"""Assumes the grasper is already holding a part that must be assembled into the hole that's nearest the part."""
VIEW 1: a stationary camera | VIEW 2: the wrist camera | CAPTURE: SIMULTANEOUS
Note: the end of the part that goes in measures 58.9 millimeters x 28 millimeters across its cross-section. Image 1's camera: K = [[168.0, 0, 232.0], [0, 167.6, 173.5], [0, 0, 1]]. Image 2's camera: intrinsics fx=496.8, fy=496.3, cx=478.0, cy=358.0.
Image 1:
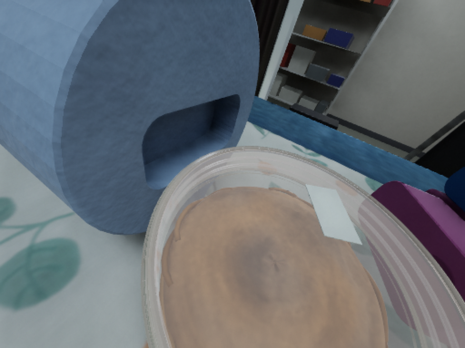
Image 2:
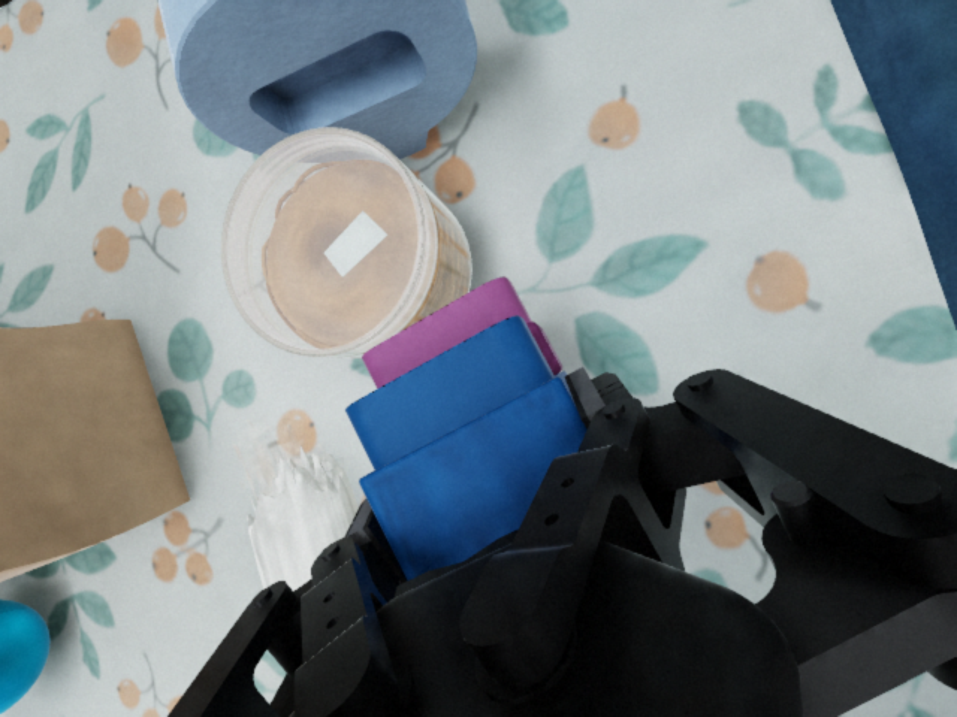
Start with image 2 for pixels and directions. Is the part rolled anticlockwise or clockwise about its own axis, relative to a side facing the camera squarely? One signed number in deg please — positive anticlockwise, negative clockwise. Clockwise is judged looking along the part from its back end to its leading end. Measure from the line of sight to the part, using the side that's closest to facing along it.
+12.3
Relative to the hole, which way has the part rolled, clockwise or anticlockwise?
Clockwise
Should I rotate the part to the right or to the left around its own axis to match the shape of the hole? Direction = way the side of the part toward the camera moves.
Left
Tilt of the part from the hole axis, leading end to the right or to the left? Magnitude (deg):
Left, 12.1 degrees
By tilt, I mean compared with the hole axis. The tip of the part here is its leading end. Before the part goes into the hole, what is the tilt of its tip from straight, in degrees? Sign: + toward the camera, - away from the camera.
-2.2°
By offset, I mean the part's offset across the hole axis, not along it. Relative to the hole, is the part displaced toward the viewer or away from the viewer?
Away from the viewer
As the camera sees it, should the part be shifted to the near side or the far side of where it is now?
the near side
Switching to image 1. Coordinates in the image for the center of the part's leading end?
(397, 237)
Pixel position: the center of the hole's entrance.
(203, 136)
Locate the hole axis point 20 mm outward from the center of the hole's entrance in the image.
(239, 156)
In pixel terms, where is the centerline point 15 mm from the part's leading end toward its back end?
(434, 253)
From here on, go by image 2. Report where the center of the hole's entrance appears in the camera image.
(339, 88)
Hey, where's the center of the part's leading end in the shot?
(436, 319)
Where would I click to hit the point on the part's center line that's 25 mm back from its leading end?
(468, 380)
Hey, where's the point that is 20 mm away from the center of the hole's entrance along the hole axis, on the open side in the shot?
(352, 139)
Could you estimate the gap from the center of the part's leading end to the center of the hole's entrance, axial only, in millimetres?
91.8 mm
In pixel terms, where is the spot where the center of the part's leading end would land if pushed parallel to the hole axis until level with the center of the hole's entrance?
(375, 84)
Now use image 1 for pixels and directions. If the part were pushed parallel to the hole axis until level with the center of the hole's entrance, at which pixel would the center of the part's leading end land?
(215, 139)
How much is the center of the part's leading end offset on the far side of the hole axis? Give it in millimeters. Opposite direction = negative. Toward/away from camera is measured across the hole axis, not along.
+12.9
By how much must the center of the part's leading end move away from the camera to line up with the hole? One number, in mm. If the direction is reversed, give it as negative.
-12.9
